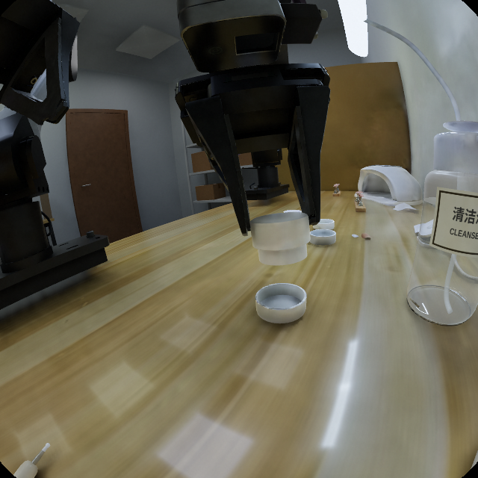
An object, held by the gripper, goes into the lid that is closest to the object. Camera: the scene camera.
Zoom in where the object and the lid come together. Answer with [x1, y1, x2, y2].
[190, 180, 360, 350]
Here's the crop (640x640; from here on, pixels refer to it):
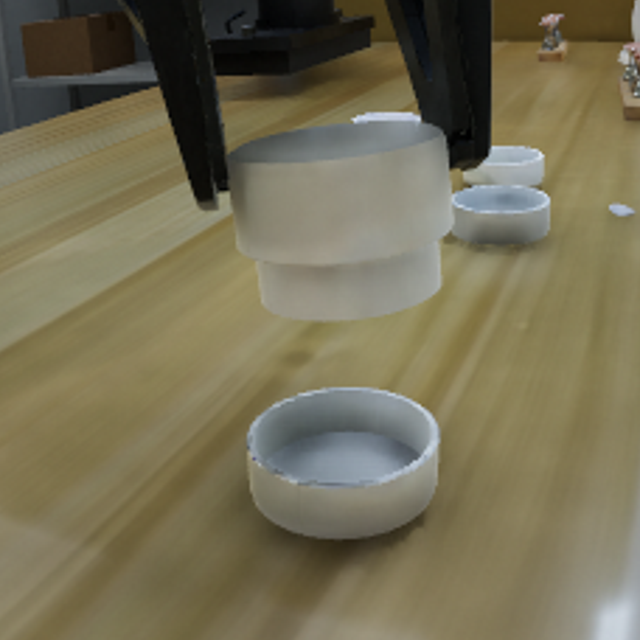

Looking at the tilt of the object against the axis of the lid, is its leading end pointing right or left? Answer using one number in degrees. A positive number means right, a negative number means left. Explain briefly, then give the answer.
Leading end at (351, 288)
20 mm back along its center line: (337, 164)
If it were straight, that would be at (345, 165)
The difference has a component of 7.6 px left
At about 6.54 px/mm, that's 7.6 / 6.54 = 1.2 mm
Its upper end leans asin(1.2 / 20) = 3° that way, so its leading end points right
Final answer: 3

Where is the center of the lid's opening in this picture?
(342, 432)

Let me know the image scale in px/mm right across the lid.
5.7

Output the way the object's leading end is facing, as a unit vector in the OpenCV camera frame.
[0.15, 0.96, 0.22]

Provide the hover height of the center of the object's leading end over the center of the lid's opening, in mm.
27.6

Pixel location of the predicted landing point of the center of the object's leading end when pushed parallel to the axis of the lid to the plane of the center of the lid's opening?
(355, 437)
